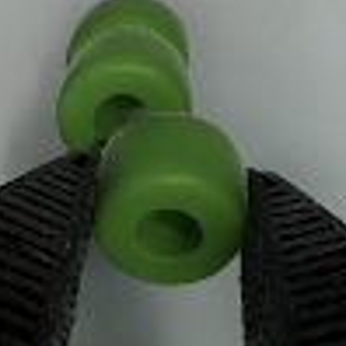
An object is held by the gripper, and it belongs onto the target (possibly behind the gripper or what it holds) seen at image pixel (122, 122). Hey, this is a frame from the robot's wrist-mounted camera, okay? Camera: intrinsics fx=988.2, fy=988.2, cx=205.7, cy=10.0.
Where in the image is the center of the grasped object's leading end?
[172, 163]
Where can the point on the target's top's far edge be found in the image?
[115, 179]
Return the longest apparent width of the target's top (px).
129 px
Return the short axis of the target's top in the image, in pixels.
115 px
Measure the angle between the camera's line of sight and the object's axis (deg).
40.3°
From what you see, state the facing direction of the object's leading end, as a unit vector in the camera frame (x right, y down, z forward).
[0.01, -0.52, 0.85]
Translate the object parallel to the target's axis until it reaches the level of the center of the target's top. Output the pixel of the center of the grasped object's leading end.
[174, 135]
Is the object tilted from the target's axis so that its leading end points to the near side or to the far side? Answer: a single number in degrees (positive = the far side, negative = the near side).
-12.6
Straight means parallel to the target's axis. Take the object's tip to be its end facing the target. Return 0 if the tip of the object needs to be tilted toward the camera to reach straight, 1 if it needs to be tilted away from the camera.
1
